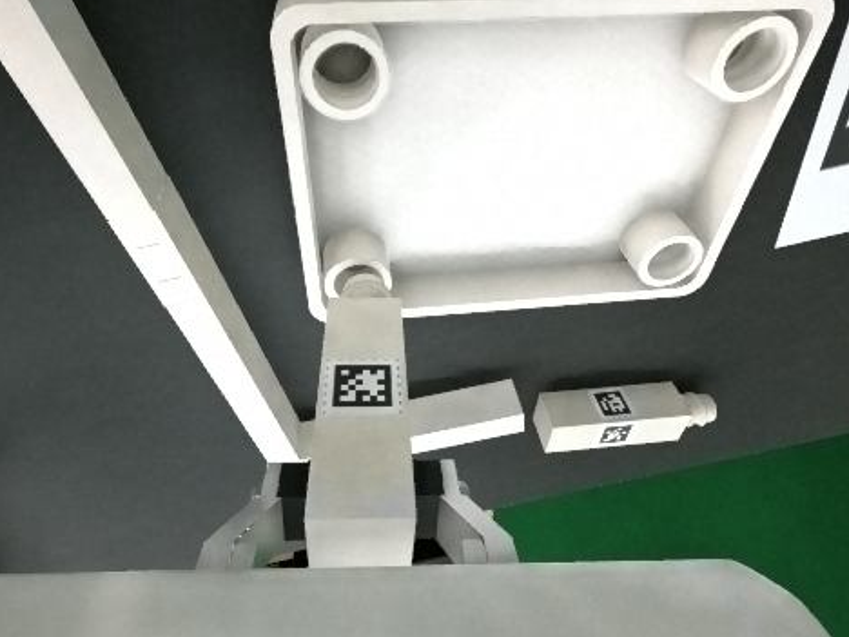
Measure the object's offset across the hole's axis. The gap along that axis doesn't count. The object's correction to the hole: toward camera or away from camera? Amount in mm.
Away from camera, 3.7 mm.

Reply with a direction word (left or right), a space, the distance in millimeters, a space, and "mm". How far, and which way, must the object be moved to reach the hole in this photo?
left 2.7 mm

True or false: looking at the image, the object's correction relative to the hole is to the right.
False

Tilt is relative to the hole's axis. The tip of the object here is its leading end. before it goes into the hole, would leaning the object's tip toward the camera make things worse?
no

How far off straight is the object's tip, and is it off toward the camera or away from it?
5°, away from the camera

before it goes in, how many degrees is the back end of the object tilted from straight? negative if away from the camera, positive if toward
+5°

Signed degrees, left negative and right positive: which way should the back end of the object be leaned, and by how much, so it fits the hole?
+4°

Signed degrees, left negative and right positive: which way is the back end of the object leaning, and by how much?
-4°

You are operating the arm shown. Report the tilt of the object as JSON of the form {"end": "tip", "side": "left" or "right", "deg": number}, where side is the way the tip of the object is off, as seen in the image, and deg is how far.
{"end": "tip", "side": "right", "deg": 4}
